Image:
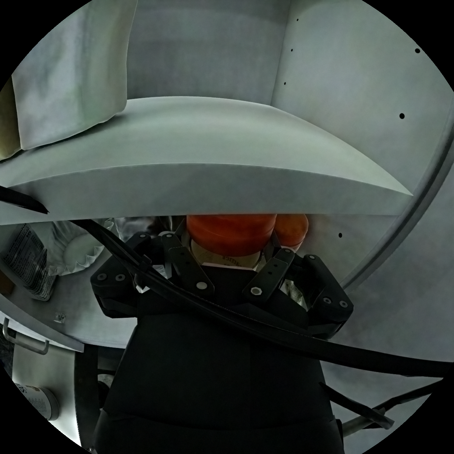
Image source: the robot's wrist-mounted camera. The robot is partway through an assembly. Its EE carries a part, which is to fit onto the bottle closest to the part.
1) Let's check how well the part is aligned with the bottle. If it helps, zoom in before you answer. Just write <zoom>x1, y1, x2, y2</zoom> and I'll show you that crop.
<zoom>150, 190, 270, 310</zoom>
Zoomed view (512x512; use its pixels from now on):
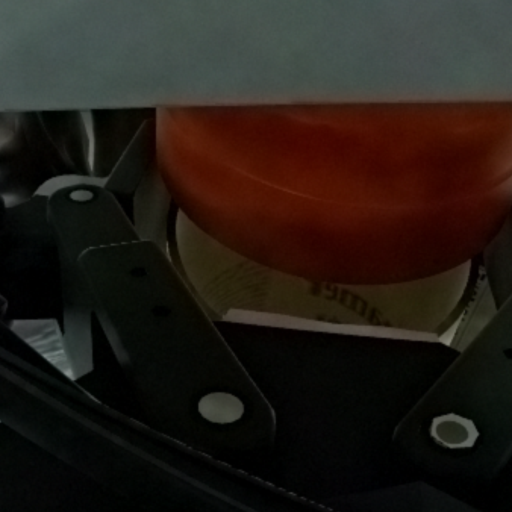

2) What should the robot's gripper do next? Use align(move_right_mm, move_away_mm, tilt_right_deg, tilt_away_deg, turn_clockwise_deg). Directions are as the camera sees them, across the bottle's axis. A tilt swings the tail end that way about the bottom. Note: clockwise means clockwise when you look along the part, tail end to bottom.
align(0.5, -6.9, 0, -7, 0)

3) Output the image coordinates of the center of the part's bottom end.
(336, 152)

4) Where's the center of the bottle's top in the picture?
(324, 228)

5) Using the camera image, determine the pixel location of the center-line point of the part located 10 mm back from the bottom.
(344, 112)

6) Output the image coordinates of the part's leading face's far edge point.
(353, 63)

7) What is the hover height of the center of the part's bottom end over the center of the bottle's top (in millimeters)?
16.3 mm

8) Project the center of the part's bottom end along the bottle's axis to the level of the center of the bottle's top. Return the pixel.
(326, 205)
